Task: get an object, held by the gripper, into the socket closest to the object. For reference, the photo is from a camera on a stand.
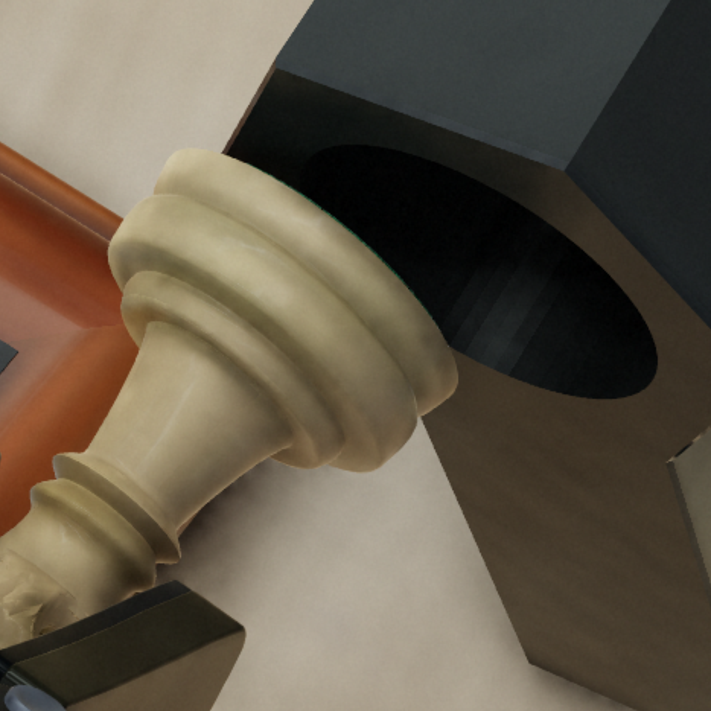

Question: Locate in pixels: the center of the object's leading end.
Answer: [314, 271]

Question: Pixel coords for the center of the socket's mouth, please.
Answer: [475, 274]

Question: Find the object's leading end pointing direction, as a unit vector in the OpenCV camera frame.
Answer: [0.62, -0.73, 0.29]

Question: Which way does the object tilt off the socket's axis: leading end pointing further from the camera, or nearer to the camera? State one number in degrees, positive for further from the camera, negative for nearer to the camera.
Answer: -4

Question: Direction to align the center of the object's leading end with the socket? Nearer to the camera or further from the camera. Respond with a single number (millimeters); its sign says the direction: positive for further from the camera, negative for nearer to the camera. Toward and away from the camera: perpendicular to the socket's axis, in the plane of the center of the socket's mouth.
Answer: -5.6

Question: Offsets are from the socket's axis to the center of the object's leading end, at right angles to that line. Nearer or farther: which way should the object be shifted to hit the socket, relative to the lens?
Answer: Nearer

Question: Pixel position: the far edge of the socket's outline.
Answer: [432, 336]

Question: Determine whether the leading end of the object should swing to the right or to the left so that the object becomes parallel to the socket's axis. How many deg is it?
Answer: Left, 7°

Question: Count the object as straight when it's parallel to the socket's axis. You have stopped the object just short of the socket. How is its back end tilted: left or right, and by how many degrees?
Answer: Left, 7°

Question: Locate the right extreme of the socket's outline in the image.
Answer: [649, 384]

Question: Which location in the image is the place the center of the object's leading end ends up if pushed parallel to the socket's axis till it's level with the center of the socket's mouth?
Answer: [344, 224]

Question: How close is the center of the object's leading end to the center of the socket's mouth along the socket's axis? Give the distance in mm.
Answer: 4.7 mm
